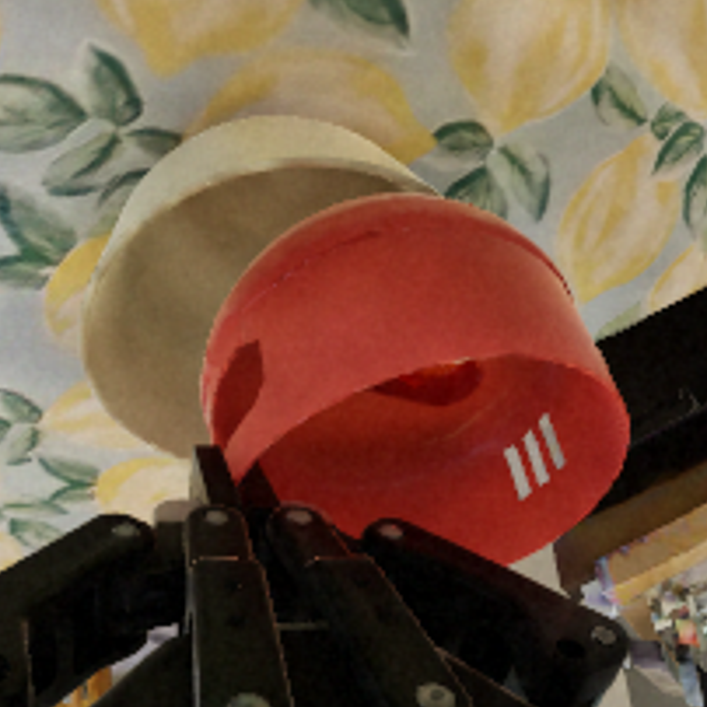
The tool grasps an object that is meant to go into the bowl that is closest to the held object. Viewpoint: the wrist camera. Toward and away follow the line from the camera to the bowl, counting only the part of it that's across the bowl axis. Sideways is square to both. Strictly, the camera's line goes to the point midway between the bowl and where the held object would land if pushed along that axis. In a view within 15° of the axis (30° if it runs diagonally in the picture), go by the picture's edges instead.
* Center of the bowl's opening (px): (294, 350)
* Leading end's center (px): (378, 329)
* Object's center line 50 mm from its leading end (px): (417, 453)
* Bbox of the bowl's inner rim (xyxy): [86, 167, 489, 469]
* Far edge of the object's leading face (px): (396, 423)
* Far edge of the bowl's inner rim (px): (332, 463)
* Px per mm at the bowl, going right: 2.9
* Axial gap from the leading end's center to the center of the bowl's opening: 2.0 mm
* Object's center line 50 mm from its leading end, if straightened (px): (417, 451)
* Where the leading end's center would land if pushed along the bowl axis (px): (376, 325)
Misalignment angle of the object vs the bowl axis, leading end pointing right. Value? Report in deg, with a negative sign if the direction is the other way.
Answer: 0
